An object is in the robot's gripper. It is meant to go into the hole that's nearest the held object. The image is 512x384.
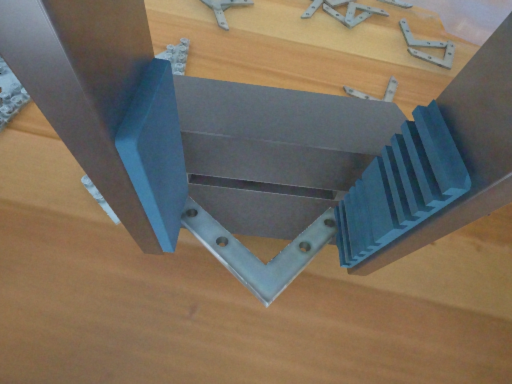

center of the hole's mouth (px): [262, 187]
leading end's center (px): [261, 202]
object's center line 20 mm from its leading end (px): [264, 253]
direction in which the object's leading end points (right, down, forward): [-0.03, -0.68, 0.73]
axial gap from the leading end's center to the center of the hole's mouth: 7.9 mm
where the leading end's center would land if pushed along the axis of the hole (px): [262, 187]
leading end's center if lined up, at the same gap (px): [261, 202]
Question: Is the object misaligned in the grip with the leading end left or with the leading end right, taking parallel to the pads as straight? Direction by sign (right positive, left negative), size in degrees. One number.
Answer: -3
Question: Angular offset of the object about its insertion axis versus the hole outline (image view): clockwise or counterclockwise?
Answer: clockwise
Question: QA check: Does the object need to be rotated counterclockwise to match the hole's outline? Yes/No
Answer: Yes
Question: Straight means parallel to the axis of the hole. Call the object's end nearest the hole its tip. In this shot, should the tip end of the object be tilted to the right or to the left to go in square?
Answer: It should be tilted to the right.
